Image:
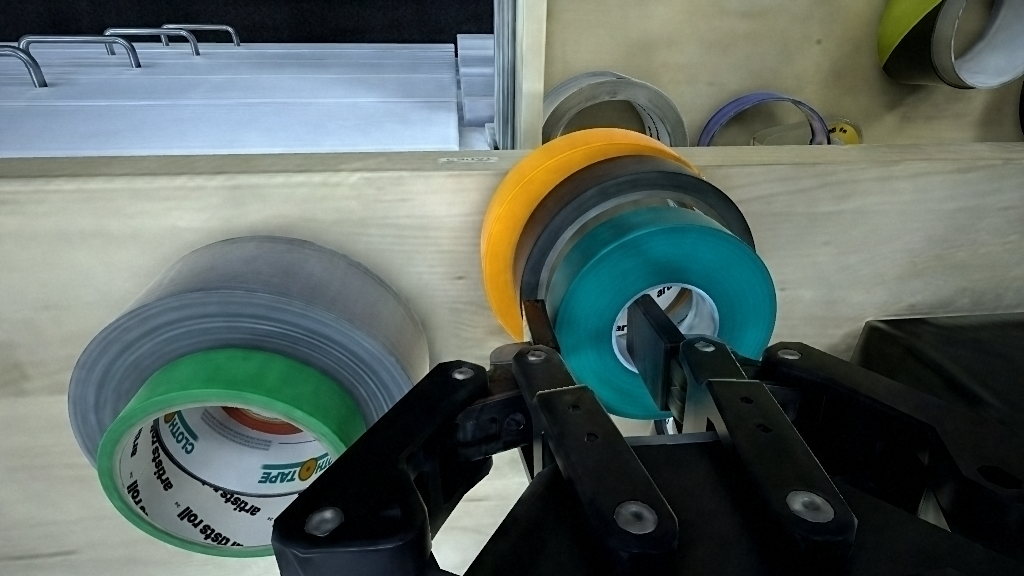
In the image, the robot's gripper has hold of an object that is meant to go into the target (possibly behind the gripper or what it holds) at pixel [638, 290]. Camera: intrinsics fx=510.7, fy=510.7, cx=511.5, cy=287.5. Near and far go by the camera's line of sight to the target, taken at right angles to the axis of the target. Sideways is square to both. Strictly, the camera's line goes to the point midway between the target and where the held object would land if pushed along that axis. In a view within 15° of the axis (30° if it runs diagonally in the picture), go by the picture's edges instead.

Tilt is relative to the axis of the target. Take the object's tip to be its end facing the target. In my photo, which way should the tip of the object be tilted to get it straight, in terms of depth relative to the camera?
Toward the camera

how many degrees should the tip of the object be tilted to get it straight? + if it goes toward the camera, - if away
+4°

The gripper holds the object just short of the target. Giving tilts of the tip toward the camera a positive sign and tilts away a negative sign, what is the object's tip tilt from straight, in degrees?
-4°

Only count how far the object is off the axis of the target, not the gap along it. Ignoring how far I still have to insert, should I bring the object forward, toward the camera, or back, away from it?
I should bring it back.

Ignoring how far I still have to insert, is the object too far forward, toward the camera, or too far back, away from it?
It's too far forward.
